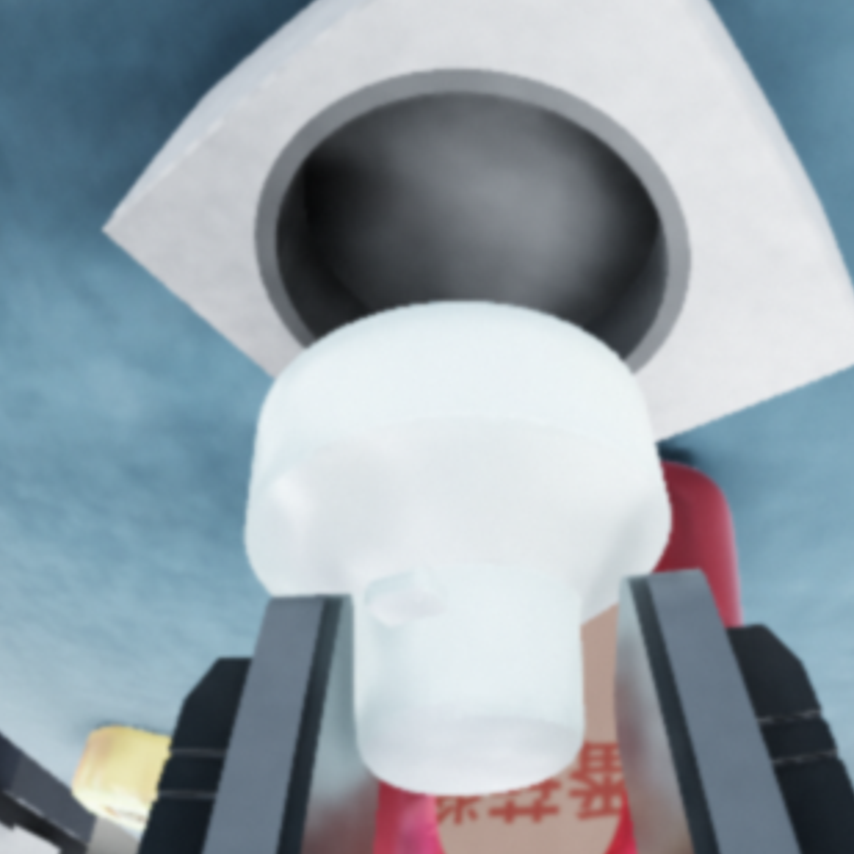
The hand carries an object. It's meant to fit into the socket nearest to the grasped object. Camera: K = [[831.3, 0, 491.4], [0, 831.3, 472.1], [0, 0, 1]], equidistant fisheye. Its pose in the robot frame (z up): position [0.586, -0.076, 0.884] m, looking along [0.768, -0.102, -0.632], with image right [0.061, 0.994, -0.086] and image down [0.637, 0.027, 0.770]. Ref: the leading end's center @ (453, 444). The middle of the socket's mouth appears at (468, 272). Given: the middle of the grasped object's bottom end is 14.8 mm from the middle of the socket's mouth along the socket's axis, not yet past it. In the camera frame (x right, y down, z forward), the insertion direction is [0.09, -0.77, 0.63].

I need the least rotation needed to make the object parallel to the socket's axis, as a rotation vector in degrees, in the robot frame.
[9, -3, 0]
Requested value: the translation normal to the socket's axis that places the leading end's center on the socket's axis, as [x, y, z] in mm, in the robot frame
[-12.0, 1.0, 0.0]
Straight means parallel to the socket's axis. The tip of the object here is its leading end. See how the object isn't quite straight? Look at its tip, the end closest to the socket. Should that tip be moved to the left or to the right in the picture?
Right
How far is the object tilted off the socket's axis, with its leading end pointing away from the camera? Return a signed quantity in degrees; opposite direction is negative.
-1
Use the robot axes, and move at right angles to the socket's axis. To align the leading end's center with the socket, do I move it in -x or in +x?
-x
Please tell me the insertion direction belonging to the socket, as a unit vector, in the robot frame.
[0.00, 0.00, -1.00]
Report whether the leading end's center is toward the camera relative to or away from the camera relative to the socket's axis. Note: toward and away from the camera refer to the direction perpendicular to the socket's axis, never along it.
Away
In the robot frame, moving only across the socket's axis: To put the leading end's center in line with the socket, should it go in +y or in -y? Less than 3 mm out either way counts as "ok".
ok
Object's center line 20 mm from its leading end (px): (462, 610)
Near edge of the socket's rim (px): (498, 94)
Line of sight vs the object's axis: 51 degrees
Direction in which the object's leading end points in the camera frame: [-0.07, -0.80, 0.59]
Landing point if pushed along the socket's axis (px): (467, 352)
